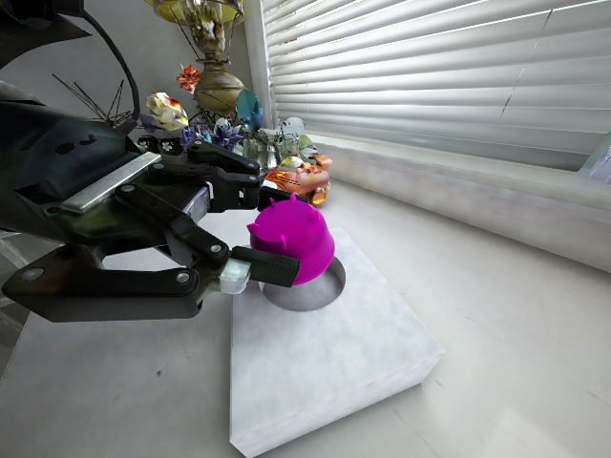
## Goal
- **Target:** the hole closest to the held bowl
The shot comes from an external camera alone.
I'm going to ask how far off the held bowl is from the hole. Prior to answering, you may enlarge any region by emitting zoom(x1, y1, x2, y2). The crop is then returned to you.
zoom(170, 170, 360, 360)
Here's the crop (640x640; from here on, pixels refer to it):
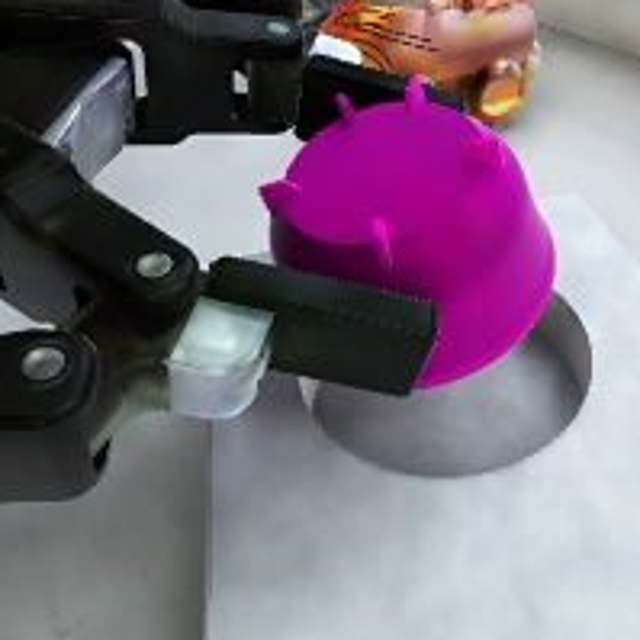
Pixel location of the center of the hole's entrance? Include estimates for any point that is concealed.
[446, 346]
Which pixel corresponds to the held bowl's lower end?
[420, 269]
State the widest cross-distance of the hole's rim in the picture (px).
293 px
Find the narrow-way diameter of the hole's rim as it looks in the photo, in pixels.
221 px
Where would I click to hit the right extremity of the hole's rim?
[588, 338]
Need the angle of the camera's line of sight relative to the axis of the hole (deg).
43 degrees
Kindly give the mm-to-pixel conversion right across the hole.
4.5
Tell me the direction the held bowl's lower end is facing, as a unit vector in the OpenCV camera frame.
[0.19, 0.70, 0.69]
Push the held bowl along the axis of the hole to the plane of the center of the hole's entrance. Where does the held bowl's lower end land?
[423, 314]
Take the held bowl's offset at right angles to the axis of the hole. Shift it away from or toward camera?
Toward
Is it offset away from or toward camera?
Away
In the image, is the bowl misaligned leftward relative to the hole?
Yes
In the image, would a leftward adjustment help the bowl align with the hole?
No
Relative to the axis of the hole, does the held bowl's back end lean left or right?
Left
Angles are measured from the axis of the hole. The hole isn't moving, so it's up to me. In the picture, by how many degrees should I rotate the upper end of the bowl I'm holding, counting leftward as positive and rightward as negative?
-11°
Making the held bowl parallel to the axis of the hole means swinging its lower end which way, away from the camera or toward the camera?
Toward
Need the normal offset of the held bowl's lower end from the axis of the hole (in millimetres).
12 mm
